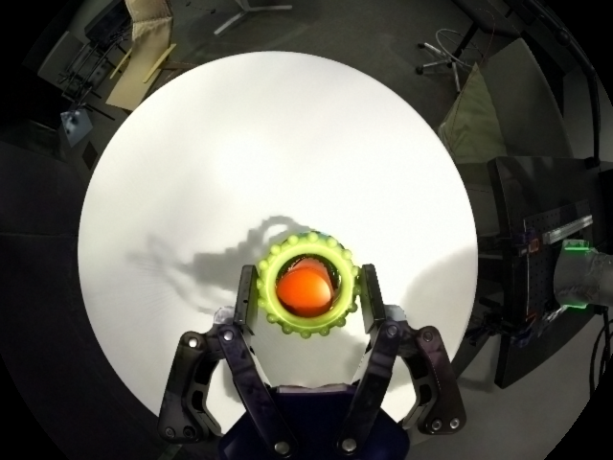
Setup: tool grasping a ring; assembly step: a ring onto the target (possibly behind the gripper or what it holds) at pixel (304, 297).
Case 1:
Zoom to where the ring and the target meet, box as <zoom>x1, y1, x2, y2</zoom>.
<zoom>260, 170, 420, 330</zoom>
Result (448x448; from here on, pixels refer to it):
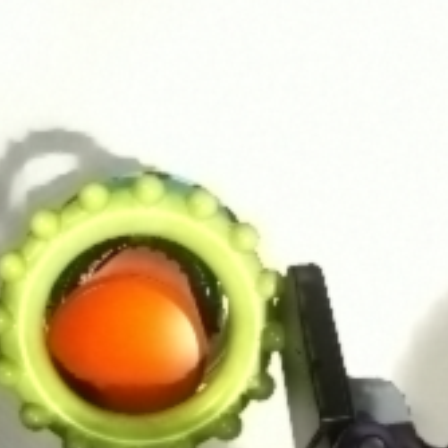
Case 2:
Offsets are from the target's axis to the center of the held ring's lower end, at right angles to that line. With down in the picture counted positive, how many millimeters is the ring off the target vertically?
-9.5 mm
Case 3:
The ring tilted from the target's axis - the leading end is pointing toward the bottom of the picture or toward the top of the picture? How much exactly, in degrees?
0.8° down
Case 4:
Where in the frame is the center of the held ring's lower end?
(136, 322)
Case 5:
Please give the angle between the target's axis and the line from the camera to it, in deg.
14.8
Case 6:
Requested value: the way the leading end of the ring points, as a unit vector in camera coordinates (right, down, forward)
[-0.03, 0.06, 1.00]
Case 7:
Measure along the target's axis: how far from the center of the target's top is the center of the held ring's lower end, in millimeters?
Unclear when looking along the axis: probably 0 to 14 mm. A look from the side would help.
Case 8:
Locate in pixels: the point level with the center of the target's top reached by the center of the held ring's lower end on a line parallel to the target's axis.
(137, 319)
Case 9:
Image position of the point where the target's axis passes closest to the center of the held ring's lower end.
(123, 361)
